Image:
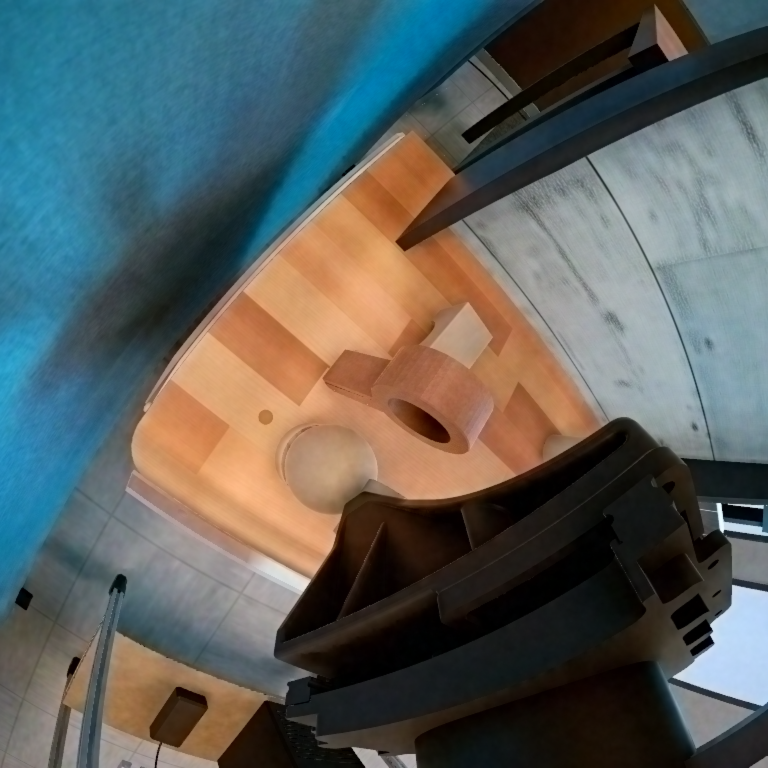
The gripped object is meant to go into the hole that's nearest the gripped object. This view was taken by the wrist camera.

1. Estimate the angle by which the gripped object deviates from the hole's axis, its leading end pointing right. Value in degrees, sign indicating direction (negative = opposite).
0
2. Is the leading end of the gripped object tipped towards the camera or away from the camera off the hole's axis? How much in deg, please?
1 deg away
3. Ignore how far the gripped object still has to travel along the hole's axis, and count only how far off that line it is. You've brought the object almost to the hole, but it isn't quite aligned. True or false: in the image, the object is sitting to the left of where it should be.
False
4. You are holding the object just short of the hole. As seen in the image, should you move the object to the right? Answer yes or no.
No
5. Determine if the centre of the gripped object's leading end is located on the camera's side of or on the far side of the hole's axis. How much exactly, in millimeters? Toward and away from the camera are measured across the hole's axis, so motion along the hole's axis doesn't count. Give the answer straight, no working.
7 mm to the far side
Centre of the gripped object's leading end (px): (396, 496)
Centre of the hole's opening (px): (418, 421)
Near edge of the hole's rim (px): (424, 410)
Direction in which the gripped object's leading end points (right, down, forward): [0.55, -0.76, 0.35]
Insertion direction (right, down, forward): [0.56, -0.76, 0.33]
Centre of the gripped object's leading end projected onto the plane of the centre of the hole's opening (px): (435, 438)
